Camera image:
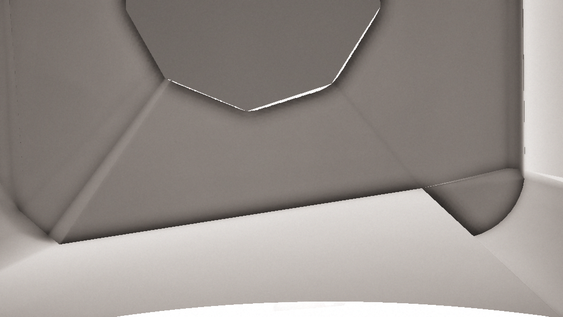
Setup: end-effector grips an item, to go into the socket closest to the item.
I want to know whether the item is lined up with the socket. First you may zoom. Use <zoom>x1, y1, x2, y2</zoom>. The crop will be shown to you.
<zoom>190, 117, 390, 317</zoom>
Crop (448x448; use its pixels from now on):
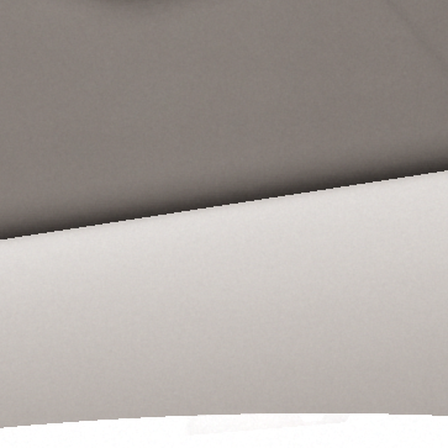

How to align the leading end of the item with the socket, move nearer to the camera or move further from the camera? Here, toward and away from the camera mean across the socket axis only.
further

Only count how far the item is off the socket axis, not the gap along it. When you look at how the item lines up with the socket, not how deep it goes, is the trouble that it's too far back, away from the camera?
No

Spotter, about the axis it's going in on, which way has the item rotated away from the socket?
Counterclockwise

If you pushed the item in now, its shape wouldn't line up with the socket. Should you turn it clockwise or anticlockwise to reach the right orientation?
Turn it clockwise.

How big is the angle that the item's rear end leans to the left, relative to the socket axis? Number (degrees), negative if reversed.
-7

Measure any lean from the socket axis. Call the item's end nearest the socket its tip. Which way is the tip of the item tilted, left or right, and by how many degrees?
Left, 7 degrees

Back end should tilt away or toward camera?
toward

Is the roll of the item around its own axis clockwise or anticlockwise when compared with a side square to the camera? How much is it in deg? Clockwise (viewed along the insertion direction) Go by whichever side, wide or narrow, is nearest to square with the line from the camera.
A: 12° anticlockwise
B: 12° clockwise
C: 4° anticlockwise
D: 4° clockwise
A
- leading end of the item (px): (234, 425)
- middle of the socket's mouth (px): (258, 400)
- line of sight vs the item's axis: 61°
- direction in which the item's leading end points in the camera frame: [0.03, 0.96, 0.27]
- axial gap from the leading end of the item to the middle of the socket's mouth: 2 mm
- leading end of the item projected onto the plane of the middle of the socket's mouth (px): (237, 445)
